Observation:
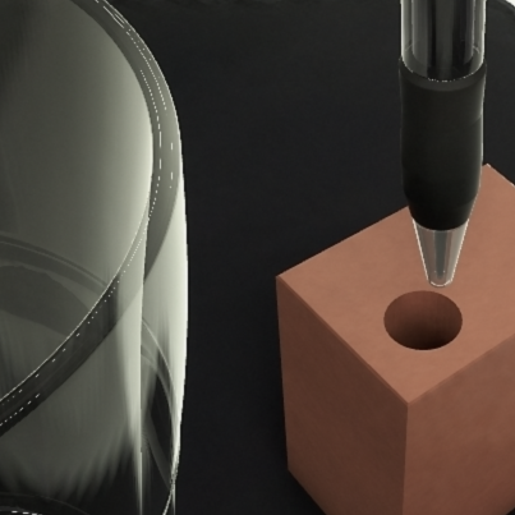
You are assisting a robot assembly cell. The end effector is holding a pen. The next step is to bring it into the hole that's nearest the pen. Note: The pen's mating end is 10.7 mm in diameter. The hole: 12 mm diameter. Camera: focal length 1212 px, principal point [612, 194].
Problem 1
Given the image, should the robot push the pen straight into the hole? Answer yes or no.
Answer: No. Swing the pen's top 2.1 deg right, pivoting on its leading end. Shift the pen 2.1 mm left and 4.9 mm away from the camera. Then guide it straight in.
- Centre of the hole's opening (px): [423, 319]
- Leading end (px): [439, 279]
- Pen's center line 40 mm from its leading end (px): [443, 53]
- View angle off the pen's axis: 43.1 deg
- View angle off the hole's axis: 40.6 deg
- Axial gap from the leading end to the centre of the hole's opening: 14.6 mm
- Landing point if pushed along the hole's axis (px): [435, 345]
